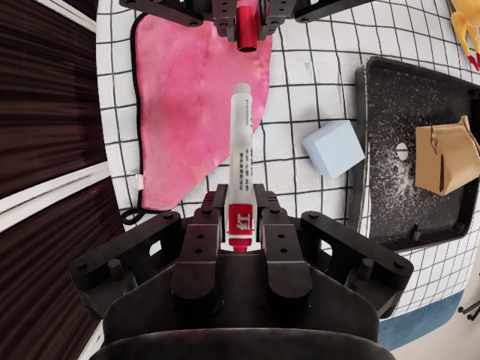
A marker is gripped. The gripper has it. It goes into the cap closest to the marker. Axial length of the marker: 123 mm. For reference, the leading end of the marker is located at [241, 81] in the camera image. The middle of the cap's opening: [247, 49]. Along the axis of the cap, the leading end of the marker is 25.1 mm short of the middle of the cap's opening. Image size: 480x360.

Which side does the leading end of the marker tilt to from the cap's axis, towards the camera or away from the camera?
Away

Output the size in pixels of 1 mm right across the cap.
1.3

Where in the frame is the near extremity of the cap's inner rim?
[247, 47]

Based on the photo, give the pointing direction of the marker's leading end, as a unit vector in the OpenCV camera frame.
[0.01, -0.98, 0.22]

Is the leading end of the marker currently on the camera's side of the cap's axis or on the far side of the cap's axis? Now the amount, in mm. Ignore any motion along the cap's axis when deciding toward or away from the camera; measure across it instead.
Hard to tell from this view: somewhere between 8.0 mm to the camera's side and 5.0 mm to the far side. I'd look again from closer, or from another side.

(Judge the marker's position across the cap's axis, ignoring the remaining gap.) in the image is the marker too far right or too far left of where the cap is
too far left

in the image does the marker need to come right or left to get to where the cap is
right

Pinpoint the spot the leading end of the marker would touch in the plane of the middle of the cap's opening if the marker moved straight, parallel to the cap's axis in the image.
[239, 49]

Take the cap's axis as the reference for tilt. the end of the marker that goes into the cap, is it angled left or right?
right

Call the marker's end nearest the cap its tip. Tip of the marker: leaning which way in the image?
Right

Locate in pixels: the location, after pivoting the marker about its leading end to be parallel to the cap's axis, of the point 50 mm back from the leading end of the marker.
[246, 145]
